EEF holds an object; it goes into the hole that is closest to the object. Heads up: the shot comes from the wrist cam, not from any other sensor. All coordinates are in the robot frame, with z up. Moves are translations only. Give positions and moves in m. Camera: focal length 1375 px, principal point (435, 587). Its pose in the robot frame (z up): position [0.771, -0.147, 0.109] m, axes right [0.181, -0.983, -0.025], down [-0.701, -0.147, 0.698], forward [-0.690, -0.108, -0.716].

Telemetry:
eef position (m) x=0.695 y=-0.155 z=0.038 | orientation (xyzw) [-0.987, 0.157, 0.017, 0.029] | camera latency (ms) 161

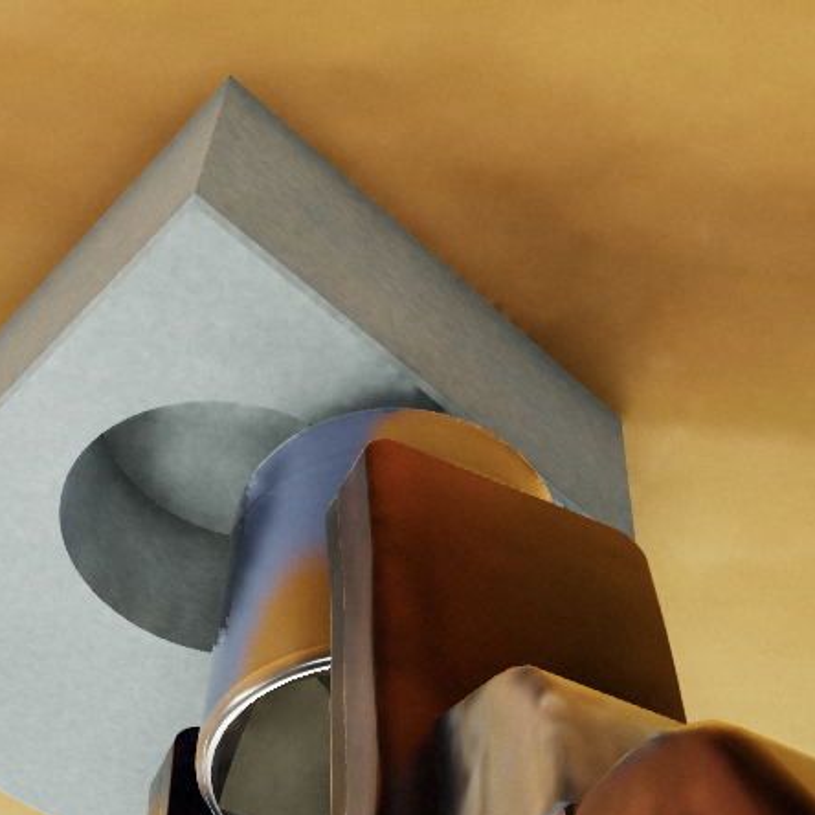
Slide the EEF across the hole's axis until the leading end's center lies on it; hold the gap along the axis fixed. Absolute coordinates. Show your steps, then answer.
Now at x=0.695 y=-0.155 z=0.038
Move by x=-0.006 y=0.014 z=0.000
x: 0.695 - 0.006 = 0.689
y: -0.155 + 0.014 = -0.141
z: 0.038 + 0.000 = 0.038
Answer: x=0.689 y=-0.141 z=0.038
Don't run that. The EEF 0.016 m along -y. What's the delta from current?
x=0.000 y=-0.016 z=0.000
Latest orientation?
[-0.987, 0.157, 0.017, 0.029]
